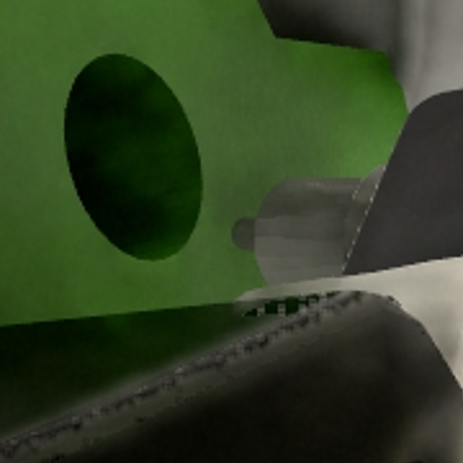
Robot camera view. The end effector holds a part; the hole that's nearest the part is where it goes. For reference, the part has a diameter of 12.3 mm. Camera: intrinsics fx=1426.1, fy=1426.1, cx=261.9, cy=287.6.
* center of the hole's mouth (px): [137, 157]
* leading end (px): [235, 233]
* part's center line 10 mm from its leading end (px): [326, 238]
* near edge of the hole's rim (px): [69, 171]
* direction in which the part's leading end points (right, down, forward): [-0.73, -0.07, 0.68]
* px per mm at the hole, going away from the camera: 7.5
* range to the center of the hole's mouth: 11.7 cm
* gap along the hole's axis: 3.3 mm
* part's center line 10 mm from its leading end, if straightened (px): [335, 209]
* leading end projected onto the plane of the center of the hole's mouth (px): [204, 240]

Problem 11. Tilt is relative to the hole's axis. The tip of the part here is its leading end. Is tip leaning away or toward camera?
away

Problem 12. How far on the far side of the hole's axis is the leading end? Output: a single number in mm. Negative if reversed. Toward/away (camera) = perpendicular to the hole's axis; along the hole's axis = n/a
6.1

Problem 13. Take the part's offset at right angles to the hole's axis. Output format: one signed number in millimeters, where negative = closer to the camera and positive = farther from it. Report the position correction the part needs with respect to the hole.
-6.1
